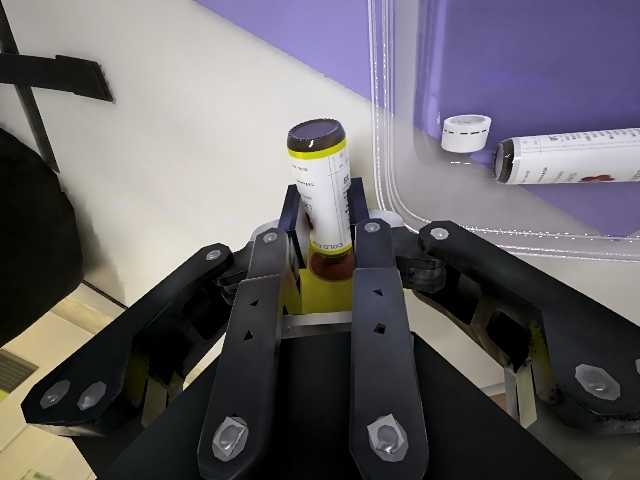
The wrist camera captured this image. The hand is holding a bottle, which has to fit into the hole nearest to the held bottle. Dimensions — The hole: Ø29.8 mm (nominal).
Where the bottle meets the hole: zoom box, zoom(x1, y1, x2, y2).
zoom(230, 60, 490, 320)
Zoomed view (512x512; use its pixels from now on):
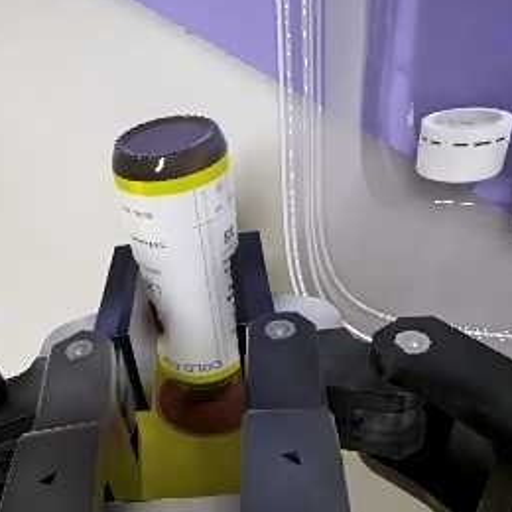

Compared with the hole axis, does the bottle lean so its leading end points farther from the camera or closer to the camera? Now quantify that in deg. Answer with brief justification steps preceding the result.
If it were straight, the bottle would be seen about 50° from end-on
It's seen about 44° from end-on
Its back end leans 50 - 44 = 6° closer to the camera, so its leading end points farther from the camera
=> 6 degrees farther

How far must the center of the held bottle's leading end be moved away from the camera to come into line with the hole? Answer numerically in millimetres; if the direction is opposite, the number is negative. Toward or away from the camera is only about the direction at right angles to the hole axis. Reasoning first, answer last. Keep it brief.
Leading end at (208, 378), hole at (210, 395)
Gap along the axis ≈ 3.2 mm
Pushed straight in, it lands at (209, 386)
Its miss has a component of 9.2 px farther from the camera
Scale that way ≈ 2.29 px/mm
Offset = 9.2 / 2.29 = 4.0 mm
=> -4.0
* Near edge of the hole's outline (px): (215, 433)
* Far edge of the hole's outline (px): (206, 363)
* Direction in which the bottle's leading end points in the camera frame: [0.16, 0.72, 0.68]
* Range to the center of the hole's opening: 14.8 cm
